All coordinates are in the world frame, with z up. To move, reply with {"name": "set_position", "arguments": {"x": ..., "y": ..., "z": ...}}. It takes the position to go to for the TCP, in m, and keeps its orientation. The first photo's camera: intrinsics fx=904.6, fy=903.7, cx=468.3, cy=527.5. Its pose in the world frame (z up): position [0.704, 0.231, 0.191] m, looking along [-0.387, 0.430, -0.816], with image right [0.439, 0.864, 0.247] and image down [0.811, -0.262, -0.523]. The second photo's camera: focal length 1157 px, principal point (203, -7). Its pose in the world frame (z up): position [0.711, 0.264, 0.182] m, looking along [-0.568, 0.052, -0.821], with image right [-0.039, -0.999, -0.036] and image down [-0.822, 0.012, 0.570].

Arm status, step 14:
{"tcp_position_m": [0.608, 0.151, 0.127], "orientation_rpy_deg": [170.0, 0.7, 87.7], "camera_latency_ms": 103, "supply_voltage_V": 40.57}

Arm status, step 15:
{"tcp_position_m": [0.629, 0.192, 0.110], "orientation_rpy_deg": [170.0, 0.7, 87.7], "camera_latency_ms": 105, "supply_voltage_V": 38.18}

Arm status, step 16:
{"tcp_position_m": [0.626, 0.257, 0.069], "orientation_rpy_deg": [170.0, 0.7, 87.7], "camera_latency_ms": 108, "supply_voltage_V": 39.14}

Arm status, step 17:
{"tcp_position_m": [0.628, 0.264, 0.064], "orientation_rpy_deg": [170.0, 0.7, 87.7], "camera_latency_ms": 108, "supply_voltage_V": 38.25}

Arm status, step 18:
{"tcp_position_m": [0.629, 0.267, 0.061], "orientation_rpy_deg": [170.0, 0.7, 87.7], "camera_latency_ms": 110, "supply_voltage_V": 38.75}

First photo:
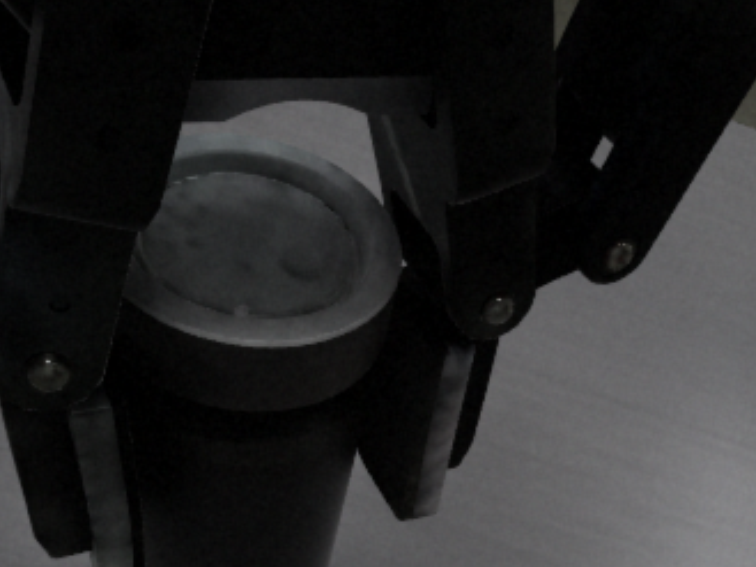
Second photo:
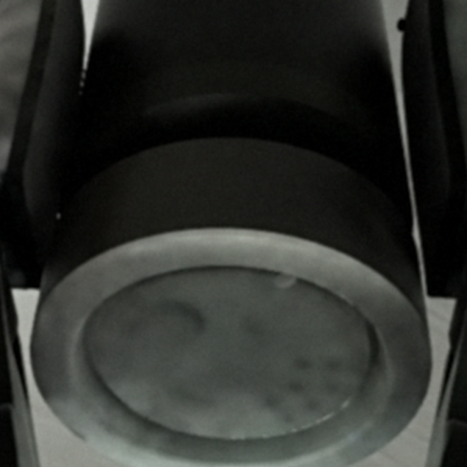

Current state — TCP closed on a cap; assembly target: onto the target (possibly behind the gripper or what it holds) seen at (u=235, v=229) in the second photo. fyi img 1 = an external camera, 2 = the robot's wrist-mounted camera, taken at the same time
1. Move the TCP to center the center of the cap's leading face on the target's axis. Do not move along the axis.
{"name": "set_position", "arguments": {"x": 0.629, "y": 0.267, "z": 0.061}}

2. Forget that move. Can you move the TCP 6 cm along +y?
{"name": "set_position", "arguments": {"x": 0.629, "y": 0.327, "z": 0.061}}
